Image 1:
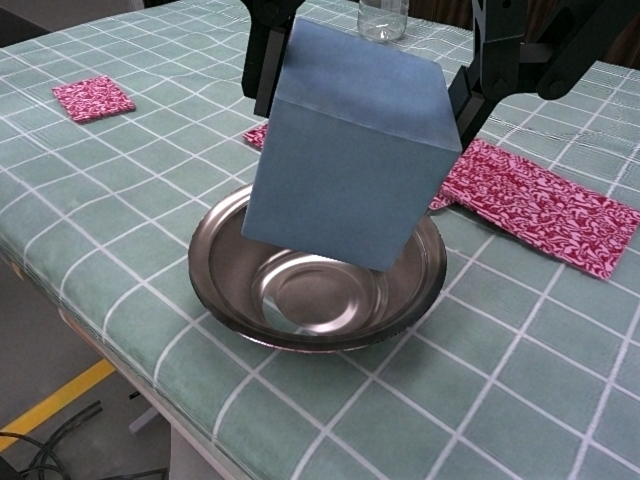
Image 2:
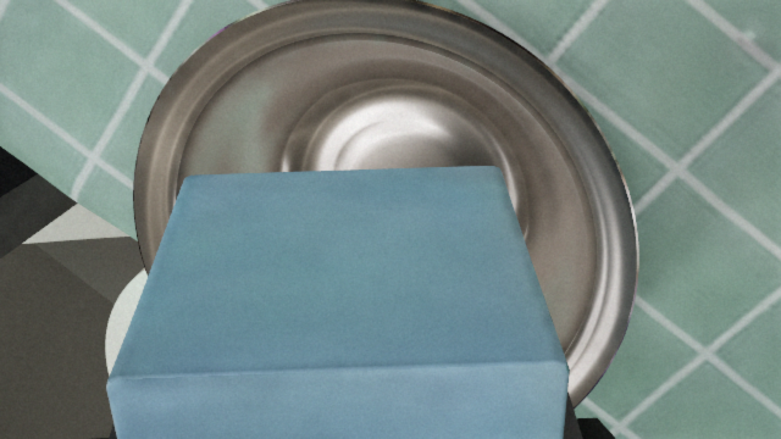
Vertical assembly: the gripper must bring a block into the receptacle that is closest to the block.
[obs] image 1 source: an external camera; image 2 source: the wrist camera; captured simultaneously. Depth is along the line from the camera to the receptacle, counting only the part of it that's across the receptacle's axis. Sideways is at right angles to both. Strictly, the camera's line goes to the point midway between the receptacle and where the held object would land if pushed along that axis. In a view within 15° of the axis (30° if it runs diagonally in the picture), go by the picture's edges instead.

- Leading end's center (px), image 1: (321, 203)
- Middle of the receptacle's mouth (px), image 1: (317, 243)
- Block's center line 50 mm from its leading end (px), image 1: (354, 117)
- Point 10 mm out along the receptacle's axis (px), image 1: (317, 229)
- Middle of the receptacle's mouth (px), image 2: (370, 257)
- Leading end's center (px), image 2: (348, 306)
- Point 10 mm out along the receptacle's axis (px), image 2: (359, 275)
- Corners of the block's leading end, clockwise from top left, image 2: (180, 172), (502, 163), (489, 418), (217, 428)
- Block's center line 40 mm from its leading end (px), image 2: (347, 422)
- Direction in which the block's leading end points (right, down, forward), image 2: [-0.04, -0.47, 0.88]
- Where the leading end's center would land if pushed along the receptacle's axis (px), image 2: (376, 255)
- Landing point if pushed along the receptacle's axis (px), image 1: (320, 242)
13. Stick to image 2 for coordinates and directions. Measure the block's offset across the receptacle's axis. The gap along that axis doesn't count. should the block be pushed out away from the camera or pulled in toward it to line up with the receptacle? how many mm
pushed out away from the camera, 1.5 mm
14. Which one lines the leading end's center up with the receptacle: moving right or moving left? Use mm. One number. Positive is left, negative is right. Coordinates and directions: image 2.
1.3
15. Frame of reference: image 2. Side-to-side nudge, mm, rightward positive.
-1.3 mm
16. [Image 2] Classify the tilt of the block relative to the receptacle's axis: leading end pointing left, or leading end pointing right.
Left
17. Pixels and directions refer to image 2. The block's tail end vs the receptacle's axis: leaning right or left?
Right
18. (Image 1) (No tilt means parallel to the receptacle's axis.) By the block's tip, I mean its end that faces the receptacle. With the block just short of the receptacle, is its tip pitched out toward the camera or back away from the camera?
Back away from the camera
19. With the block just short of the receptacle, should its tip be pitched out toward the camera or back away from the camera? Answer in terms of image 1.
Out toward the camera
